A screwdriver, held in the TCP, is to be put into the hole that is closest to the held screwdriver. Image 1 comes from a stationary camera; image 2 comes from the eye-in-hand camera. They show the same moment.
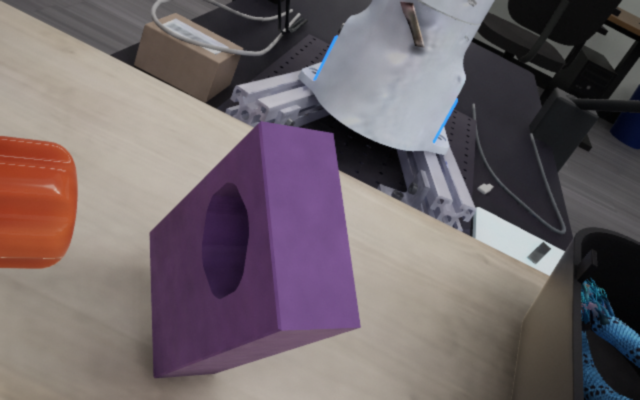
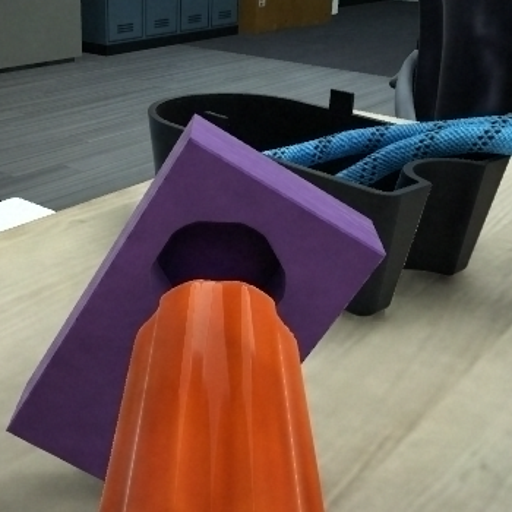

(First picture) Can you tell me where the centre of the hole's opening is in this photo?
(223, 240)
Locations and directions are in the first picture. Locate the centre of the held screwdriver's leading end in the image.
(68, 206)
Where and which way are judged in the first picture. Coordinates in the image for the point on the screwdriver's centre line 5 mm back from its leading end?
(45, 204)
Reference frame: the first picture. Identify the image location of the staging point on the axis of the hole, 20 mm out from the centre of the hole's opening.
(153, 237)
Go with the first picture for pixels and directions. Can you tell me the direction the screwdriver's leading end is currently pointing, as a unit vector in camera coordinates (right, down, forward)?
[0.84, 0.08, 0.54]
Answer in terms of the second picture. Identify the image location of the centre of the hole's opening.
(217, 281)
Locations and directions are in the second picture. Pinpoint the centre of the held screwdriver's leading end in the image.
(215, 339)
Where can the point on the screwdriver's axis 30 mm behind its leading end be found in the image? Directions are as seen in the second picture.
(213, 438)
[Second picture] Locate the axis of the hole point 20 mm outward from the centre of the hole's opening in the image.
(215, 322)
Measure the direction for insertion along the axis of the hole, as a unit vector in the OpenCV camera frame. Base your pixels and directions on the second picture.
[0.05, -0.36, 0.93]
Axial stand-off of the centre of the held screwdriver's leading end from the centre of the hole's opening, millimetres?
42.3 mm
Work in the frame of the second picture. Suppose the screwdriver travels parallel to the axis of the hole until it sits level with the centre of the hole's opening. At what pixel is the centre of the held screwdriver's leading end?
(219, 248)
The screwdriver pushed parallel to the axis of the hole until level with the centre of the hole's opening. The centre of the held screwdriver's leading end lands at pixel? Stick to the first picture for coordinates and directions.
(233, 218)
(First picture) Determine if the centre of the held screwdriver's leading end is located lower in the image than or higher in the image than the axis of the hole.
higher
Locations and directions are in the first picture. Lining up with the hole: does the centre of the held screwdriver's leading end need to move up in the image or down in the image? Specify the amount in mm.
down, 6.3 mm
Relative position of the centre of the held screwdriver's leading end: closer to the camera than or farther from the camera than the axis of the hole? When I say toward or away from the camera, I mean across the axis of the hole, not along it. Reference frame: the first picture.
closer
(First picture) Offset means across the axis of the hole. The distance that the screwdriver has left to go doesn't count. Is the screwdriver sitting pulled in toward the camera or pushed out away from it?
Pulled in toward the camera, 5.8 mm.
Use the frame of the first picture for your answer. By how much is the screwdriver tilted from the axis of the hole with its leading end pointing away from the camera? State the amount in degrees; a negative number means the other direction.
1
